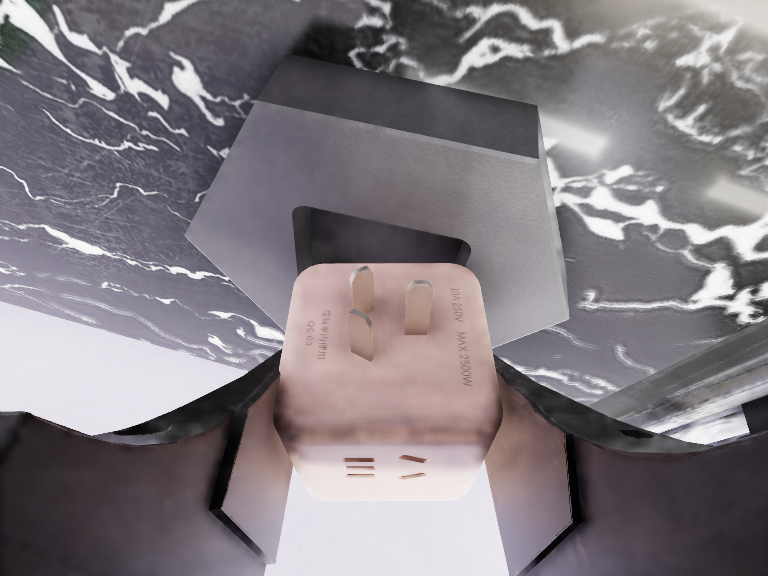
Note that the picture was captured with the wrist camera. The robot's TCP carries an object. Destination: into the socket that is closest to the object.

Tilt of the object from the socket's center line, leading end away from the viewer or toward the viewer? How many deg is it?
Away, 6 deg
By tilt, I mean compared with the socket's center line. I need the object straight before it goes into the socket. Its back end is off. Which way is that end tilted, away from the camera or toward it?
Toward the camera.
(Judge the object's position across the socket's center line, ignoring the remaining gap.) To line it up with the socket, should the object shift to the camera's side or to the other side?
the camera's side
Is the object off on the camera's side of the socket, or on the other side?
the other side
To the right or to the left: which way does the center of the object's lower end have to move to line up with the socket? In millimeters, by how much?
Left, 7.2 mm
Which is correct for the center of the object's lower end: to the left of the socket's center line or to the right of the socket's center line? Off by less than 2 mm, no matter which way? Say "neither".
Right
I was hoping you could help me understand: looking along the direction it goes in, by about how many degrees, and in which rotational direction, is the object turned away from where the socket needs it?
7° counterclockwise
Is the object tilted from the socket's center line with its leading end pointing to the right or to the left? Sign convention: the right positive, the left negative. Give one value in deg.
-10
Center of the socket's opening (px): (374, 278)
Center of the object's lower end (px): (386, 312)
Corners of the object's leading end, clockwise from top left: (309, 260), (464, 259), (446, 351), (327, 352)
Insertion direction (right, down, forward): [0.19, -0.80, 0.58]
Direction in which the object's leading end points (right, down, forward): [0.00, -0.76, 0.64]
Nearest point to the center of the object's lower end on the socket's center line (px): (369, 298)
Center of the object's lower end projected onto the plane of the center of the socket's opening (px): (391, 291)
